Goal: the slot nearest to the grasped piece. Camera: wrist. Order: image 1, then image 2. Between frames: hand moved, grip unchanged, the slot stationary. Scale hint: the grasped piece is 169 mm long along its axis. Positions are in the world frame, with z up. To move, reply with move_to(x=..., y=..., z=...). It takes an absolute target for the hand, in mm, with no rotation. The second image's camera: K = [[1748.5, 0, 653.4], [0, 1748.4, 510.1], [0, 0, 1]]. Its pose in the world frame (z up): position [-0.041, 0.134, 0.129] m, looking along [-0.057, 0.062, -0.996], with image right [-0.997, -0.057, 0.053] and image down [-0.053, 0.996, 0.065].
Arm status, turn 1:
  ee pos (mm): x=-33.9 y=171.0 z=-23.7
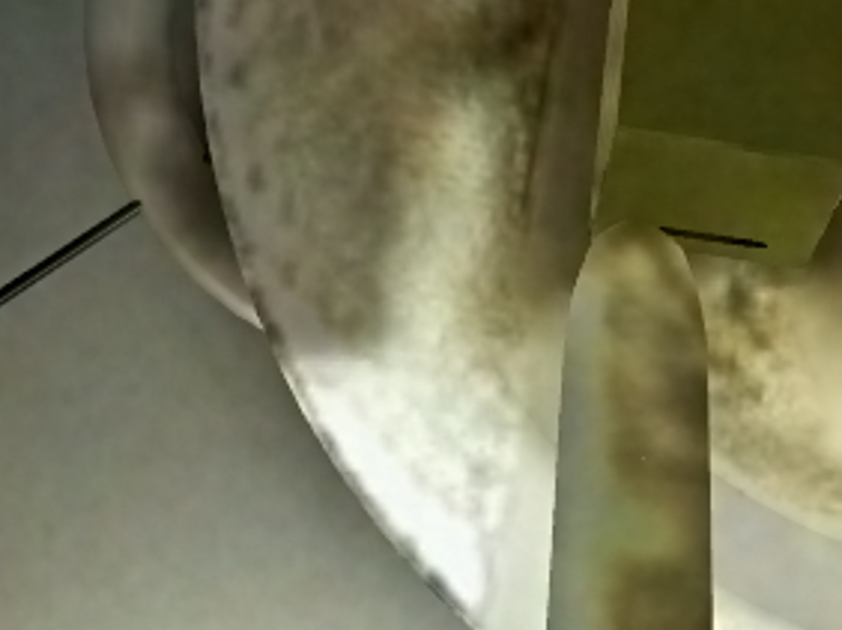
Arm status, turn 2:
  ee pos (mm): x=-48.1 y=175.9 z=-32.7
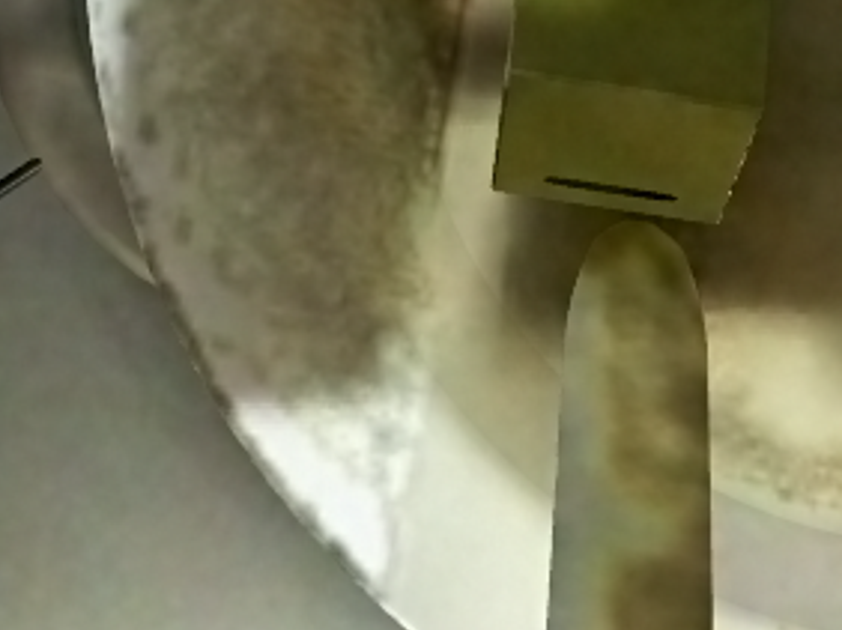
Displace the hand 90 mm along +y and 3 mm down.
move_to(x=-48.1, y=265.9, z=-35.7)

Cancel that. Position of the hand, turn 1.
x=-33.9 y=171.0 z=-23.7

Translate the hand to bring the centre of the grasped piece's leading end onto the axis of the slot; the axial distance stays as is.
move_to(x=-43.9, y=179.9, z=-41.8)
